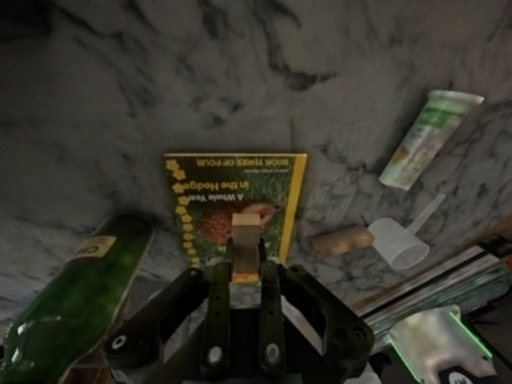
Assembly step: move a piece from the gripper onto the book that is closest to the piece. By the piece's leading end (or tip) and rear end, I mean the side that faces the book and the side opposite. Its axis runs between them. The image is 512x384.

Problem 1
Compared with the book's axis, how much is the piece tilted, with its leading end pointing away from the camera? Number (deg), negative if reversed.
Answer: -1.2
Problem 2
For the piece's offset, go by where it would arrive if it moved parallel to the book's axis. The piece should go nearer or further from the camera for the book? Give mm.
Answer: Further, 10.7 mm.
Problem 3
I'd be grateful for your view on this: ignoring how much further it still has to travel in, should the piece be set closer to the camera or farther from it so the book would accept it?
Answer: farther
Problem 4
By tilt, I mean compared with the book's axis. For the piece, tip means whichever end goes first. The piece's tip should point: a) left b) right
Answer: a
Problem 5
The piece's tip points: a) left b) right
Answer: b
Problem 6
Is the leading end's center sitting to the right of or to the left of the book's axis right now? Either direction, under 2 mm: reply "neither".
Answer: right
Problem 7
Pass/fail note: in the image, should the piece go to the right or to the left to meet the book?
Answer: To the left
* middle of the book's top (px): (239, 234)
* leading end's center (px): (246, 240)
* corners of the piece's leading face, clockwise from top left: (233, 213), (260, 212), (257, 262), (236, 262)
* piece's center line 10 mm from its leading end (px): (246, 248)
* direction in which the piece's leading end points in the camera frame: [-0.04, -0.54, 0.84]
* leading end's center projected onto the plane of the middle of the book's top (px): (245, 227)
